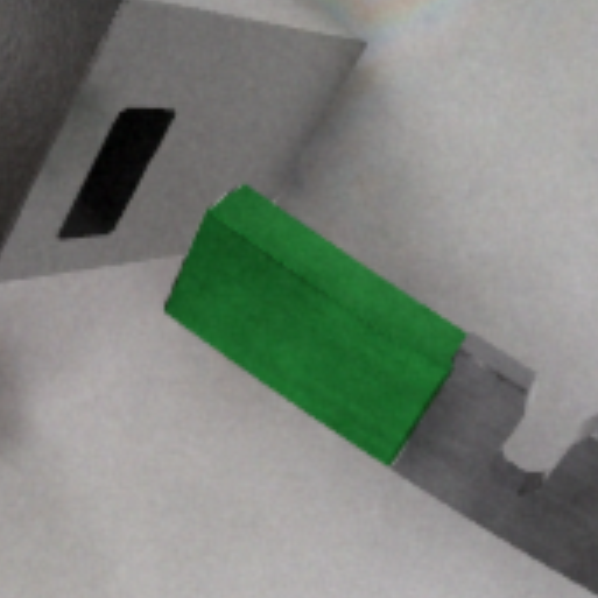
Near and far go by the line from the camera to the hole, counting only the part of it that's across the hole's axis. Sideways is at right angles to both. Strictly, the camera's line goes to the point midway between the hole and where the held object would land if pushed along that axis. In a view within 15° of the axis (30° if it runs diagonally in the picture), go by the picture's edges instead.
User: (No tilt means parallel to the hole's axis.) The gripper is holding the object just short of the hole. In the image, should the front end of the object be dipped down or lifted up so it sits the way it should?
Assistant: up
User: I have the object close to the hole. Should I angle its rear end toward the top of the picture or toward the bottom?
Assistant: Bottom
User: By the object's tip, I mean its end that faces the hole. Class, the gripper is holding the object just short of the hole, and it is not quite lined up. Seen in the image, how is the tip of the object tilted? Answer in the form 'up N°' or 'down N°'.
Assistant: down 4.8°
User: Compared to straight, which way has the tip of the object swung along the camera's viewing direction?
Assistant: Toward the camera
